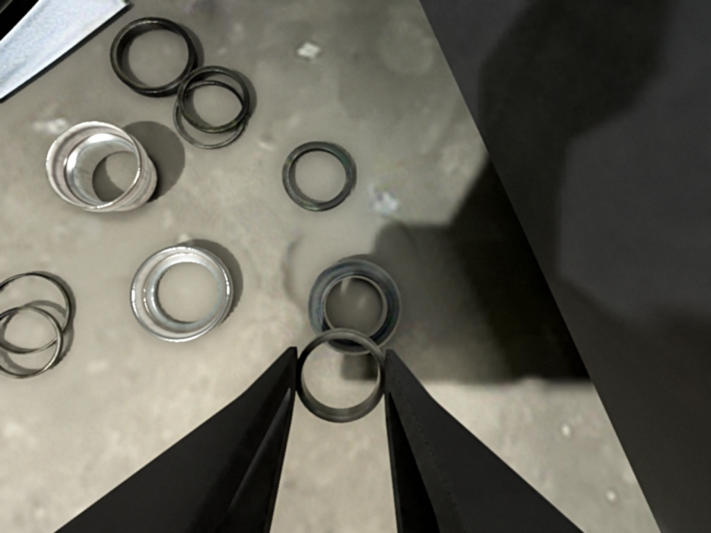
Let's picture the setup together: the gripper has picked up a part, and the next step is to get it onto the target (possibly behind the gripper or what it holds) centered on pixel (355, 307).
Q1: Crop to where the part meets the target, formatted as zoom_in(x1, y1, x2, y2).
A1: zoom_in(170, 173, 530, 533)
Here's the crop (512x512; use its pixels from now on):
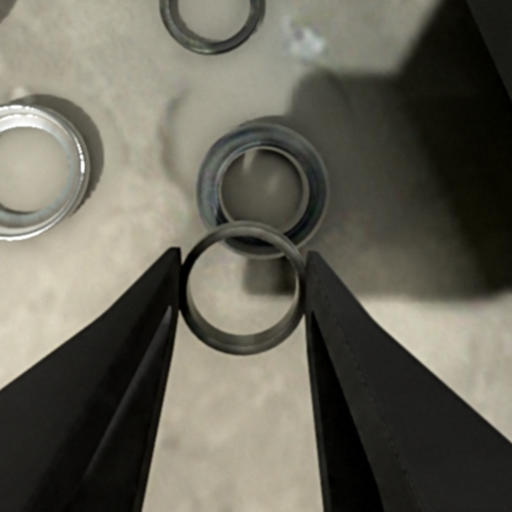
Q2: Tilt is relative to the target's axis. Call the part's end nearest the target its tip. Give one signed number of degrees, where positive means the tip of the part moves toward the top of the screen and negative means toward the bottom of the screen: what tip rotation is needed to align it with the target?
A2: -6.8
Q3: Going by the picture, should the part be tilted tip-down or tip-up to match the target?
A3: tip-down
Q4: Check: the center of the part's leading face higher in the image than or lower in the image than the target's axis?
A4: Lower
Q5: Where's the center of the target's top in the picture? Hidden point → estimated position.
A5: [264, 191]
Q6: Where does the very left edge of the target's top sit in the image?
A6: [207, 192]
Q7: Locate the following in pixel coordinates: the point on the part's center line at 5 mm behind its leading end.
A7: [243, 290]
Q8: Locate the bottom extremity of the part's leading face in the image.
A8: [243, 343]
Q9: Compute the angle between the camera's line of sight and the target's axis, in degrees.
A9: 4.8 degrees
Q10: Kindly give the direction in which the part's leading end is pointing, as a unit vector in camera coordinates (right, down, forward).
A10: [-0.02, -0.03, 1.00]
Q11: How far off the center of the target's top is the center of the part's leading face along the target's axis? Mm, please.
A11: Hard to tell from nearly end-on: about 14 to 28 mm. A side view would settle it.
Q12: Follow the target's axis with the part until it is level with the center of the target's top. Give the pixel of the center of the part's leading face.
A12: [243, 266]
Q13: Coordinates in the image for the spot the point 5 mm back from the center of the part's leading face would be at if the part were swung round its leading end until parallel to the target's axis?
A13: [243, 287]
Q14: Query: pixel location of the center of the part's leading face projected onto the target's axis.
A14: [267, 195]
